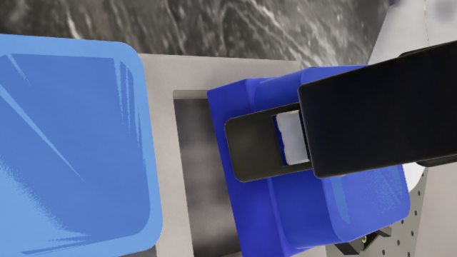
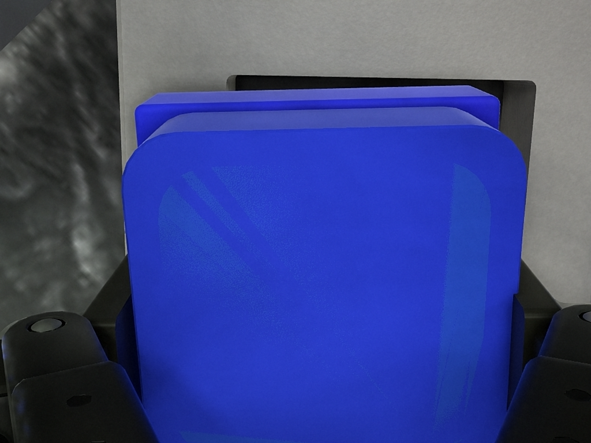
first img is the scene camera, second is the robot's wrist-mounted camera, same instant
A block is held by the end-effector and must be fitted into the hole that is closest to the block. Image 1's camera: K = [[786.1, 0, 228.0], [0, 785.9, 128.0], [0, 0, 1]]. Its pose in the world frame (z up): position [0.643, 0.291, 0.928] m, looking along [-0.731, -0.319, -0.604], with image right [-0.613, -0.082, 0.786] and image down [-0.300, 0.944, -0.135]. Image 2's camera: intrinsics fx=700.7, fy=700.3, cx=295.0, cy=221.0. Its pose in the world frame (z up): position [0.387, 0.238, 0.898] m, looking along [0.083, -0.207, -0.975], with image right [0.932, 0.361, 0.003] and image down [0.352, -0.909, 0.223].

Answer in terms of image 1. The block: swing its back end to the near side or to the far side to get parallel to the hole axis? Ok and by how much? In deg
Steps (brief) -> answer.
Leading end at x=274, y=165
10 mm back along its center line: x=295, y=161
If it were straight, that would be at x=295, y=163
The difference has a component of 0.2 px to the near side
At about 1.43 px/mm, that's 0.2 / 1.43 = 0.1 mm
Its back end leans asin(0.1 / 10) = 1° that way, so its leading end points to the far side
Answer: far side, 1°
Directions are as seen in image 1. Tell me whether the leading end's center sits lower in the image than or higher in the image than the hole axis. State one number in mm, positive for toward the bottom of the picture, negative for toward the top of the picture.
-1.4
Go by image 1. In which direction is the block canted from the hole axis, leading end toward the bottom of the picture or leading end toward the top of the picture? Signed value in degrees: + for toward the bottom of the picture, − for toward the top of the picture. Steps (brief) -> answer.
Leading end at x=274, y=165
10 mm back along its center line: x=295, y=161
If it were straight, that would be at x=295, y=163
The difference has a component of 1.9 px toward the top of the picture
At about 2.64 px/mm, that's 1.9 / 2.64 = 0.7 mm
Its back end leans asin(0.7 / 10) = 4° that way, so its leading end points toward the bottom of the picture
Answer: 4
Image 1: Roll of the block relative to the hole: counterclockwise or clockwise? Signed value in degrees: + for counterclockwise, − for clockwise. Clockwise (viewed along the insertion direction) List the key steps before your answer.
Across its leading end, its midline runs from x=256, y=86 to x=292, y=246
Matched to the hole, that would run from x=258, y=86 to x=290, y=246
So it's rolled about 2° counterclockwise
Answer: 2
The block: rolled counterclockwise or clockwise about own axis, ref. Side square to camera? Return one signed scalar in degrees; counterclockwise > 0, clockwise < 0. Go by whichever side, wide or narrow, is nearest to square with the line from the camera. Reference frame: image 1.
0
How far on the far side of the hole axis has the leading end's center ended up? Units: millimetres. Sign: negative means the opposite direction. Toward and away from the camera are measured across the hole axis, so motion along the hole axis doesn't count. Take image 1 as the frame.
13.1
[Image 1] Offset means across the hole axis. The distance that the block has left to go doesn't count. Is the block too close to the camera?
No.
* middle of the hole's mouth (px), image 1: x=239, y=174
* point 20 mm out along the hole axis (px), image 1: x=283, y=168
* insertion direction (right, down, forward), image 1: [-0.79, 0.14, 0.60]
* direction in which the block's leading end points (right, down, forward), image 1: [-0.77, 0.21, 0.61]
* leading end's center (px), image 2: x=316, y=241
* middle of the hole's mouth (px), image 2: x=375, y=228
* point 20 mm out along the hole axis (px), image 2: x=387, y=253
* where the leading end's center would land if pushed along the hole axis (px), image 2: x=314, y=233
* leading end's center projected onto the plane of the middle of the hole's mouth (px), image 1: x=259, y=167
